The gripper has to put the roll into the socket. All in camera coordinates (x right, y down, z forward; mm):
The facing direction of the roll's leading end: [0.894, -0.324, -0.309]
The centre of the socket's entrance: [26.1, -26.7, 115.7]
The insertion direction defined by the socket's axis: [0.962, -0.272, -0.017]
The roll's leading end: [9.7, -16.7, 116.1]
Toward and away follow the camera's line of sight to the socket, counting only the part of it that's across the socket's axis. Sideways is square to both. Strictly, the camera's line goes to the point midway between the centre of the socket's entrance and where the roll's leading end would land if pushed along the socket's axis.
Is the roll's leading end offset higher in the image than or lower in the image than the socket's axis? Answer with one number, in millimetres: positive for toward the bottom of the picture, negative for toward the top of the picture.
5.1
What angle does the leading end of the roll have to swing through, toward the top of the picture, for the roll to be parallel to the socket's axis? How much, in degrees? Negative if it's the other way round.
-6
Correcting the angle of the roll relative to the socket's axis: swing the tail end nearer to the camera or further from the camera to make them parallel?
nearer
